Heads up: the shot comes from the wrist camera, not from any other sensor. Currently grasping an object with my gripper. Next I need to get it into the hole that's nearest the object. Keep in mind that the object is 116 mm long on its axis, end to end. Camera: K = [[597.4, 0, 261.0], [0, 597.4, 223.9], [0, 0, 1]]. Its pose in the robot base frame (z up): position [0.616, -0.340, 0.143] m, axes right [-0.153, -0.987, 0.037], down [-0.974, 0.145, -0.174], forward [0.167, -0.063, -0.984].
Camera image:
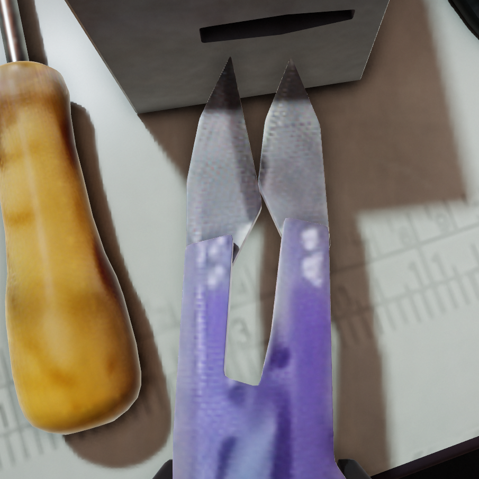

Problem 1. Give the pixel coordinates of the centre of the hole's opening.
[277, 25]
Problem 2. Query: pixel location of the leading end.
[260, 57]
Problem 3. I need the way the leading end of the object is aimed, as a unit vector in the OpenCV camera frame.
[0.02, -0.95, 0.32]
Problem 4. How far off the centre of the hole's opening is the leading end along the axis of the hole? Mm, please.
4 mm
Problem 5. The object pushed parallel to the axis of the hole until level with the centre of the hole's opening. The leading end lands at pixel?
[257, 41]
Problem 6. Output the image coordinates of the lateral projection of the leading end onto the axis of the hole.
[280, 42]
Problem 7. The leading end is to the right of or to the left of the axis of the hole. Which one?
left
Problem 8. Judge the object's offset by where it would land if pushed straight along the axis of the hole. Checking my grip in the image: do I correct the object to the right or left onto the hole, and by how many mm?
Right, 4 mm
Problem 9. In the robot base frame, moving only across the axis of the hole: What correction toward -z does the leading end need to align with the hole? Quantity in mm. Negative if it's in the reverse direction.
-5
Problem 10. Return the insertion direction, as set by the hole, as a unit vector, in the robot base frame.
[1.00, 0.00, 0.00]
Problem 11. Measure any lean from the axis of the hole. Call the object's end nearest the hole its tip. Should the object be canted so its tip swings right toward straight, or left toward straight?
Left
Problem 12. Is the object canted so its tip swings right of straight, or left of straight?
Right
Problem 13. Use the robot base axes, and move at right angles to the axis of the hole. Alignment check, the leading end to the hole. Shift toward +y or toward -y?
-y
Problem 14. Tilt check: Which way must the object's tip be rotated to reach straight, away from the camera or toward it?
The tip must be rotated 10° toward the camera.
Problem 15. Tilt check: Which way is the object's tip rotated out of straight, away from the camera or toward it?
The tip is rotated 10° away from the camera.
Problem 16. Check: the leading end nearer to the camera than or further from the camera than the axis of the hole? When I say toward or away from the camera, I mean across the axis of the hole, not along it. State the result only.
further
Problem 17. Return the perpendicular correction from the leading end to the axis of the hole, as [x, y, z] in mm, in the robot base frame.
[0.0, -3.7, 5.4]
